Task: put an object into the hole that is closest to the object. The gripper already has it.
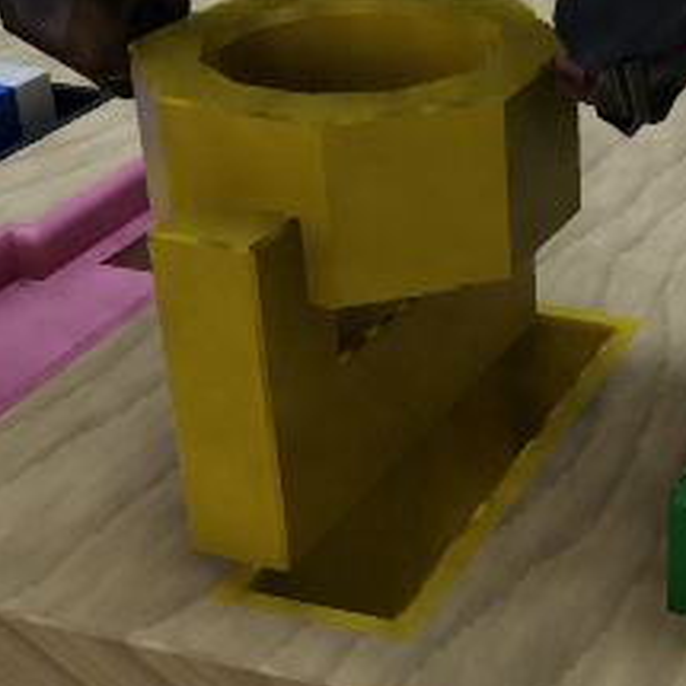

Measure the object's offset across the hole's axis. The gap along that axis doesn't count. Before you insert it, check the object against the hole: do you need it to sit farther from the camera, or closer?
Closer

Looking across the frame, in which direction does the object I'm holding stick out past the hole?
To the left.

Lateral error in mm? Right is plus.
-5 mm

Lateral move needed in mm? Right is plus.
5 mm

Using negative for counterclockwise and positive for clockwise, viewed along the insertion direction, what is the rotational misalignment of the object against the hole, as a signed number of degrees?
+3°
